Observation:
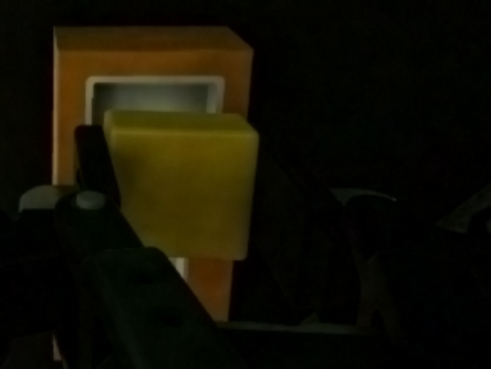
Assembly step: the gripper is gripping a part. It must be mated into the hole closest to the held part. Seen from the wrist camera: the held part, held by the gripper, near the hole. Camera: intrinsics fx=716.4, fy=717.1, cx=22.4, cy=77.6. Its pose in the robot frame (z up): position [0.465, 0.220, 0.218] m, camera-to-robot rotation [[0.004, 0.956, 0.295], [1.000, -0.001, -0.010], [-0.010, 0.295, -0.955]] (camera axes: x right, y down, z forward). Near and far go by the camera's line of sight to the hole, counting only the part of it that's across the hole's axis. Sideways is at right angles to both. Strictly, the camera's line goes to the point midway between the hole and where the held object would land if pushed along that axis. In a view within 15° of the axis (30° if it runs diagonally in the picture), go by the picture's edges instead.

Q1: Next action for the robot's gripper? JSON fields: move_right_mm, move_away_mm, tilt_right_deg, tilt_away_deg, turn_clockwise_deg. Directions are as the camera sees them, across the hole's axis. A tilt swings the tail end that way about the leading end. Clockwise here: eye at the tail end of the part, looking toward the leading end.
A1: {"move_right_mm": -0.1, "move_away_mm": 1.8, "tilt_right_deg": -1, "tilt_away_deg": 4, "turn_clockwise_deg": -2}
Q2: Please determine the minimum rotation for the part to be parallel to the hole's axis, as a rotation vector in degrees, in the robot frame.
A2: [-1, 4, 0]
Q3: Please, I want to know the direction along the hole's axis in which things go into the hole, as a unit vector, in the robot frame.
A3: [0.00, 0.00, -1.00]
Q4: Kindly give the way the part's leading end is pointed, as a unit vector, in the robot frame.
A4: [0.07, 0.01, -1.00]
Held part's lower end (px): (167, 170)
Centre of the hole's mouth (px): (152, 136)
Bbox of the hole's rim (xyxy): [90, 82, 217, 188]
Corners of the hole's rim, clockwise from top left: (92, 82), (217, 82), (209, 188), (90, 188)
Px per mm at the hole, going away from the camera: 3.4
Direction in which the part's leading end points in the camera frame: [0.02, -0.22, 0.97]
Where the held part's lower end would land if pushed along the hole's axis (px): (150, 130)
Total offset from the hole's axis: 1.8 mm
